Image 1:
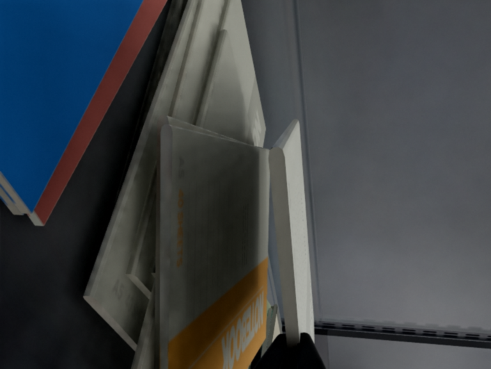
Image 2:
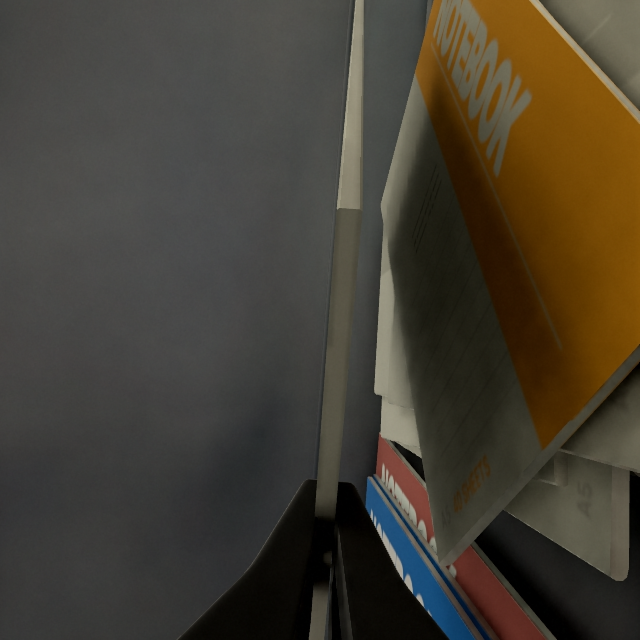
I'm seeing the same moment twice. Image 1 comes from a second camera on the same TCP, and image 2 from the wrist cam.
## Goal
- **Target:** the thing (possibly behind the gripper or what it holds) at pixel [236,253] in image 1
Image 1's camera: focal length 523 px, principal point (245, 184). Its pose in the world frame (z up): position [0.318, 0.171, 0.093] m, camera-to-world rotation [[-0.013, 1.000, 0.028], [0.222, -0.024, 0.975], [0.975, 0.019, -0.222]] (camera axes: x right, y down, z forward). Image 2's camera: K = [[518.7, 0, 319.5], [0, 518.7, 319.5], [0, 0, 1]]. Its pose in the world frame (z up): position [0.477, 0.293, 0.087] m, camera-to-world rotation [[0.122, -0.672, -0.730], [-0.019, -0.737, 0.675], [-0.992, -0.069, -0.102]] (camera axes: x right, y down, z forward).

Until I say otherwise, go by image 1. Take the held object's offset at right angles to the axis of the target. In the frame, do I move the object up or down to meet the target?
up

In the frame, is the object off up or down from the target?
down

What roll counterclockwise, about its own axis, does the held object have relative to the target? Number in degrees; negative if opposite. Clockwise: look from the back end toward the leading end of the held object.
+8

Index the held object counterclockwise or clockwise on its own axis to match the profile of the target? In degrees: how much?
8° clockwise

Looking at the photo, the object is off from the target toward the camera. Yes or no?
Yes

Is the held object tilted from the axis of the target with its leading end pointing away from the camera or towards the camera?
towards

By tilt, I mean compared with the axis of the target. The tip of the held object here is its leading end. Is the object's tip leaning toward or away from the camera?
It's leaning toward the camera.
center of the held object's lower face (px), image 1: (297, 271)
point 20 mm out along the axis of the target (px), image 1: (272, 254)
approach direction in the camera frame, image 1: [-0.97, -0.02, 0.22]
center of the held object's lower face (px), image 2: (346, 261)
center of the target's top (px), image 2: (438, 231)
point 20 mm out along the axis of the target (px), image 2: (386, 226)
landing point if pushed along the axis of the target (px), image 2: (454, 269)
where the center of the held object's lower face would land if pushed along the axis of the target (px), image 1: (224, 267)
